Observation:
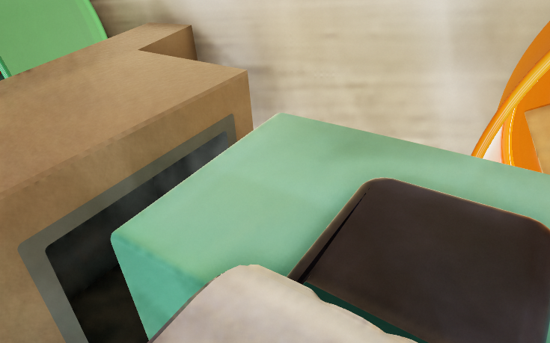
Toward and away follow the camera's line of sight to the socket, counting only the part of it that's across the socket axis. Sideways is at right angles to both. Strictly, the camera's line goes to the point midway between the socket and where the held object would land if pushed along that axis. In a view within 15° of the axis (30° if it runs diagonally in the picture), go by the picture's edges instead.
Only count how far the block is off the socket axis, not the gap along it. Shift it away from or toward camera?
Away
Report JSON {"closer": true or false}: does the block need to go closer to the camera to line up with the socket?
{"closer": false}
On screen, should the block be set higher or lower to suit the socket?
lower
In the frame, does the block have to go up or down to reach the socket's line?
It has to go down in the frame.
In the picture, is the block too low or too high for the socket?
It's too high in the picture.
